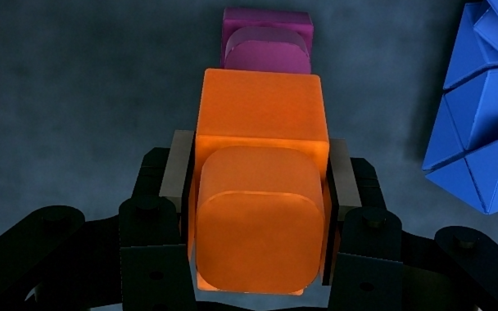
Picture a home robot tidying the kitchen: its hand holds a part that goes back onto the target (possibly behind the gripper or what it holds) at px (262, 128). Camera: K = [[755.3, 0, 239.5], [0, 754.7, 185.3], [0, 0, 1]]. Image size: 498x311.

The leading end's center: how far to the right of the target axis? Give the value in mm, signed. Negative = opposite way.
-3
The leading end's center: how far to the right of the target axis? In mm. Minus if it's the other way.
-3
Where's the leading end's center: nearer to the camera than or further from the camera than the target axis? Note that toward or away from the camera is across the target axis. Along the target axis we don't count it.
nearer
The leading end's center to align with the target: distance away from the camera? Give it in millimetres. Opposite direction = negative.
2
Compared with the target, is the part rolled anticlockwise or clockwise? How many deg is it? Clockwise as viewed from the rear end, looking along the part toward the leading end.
anticlockwise, 1°
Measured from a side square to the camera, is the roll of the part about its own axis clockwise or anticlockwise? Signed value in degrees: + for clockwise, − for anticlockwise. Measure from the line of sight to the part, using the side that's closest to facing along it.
3
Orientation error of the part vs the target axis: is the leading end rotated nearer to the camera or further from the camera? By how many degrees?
nearer, 8°
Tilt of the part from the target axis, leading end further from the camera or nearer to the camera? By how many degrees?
nearer, 8°
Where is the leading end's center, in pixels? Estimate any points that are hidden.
[256, 170]
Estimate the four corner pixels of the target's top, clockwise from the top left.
[225, 37], [315, 43], [296, 210], [215, 205]
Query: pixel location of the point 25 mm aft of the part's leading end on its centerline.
[256, 220]
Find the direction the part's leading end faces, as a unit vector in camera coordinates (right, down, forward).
[0.02, -0.55, 0.83]
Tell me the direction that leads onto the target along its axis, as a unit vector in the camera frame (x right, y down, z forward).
[0.01, -0.44, 0.90]
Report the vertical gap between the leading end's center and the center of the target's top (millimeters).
37 mm
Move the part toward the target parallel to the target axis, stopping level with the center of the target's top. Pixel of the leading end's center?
[254, 124]
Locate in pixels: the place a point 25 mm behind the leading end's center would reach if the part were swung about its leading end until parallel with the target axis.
[257, 209]
